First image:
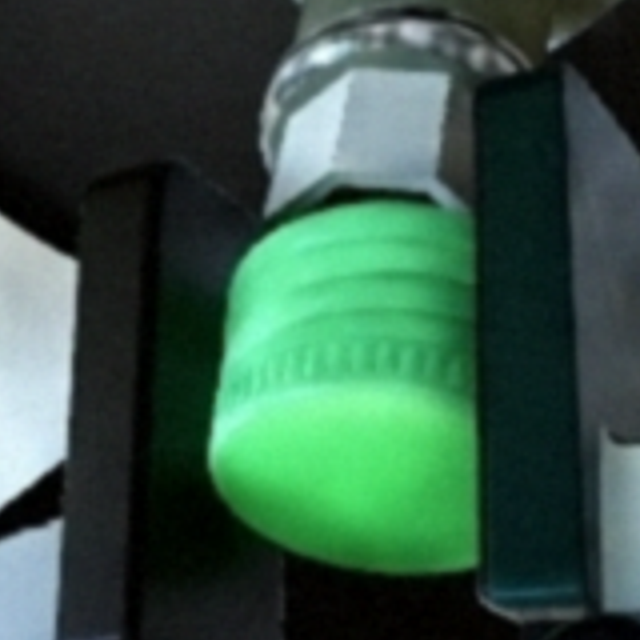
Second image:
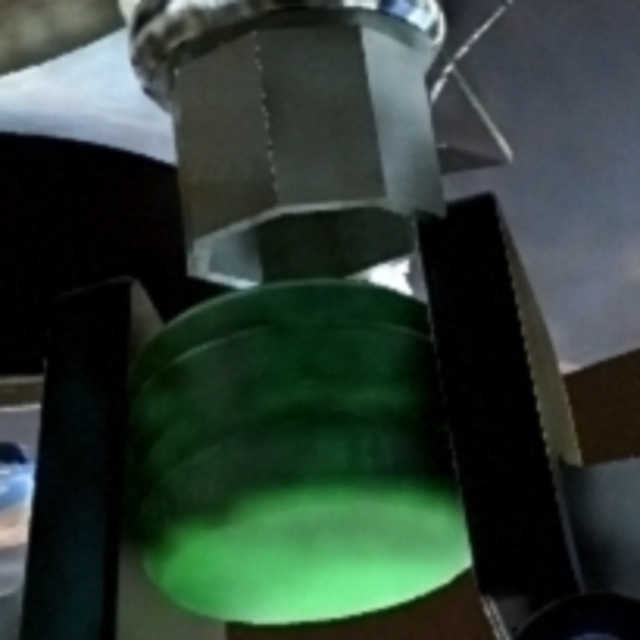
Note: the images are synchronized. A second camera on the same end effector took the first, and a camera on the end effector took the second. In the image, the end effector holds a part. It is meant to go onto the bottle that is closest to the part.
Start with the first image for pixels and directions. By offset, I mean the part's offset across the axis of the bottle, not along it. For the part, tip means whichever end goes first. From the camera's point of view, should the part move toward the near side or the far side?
Toward the far side.
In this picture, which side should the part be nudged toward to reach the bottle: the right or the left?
It should be nudged toward the left.
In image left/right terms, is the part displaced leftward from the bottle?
No
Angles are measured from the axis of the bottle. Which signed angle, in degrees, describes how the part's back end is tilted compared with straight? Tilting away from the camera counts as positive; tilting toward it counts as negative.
+12°
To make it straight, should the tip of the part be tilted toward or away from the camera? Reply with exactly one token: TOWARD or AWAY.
AWAY
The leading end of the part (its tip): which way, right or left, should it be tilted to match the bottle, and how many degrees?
Right, 3°
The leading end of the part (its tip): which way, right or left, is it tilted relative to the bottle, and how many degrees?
Left, 3°
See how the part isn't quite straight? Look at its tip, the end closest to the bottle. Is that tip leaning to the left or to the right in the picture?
Left
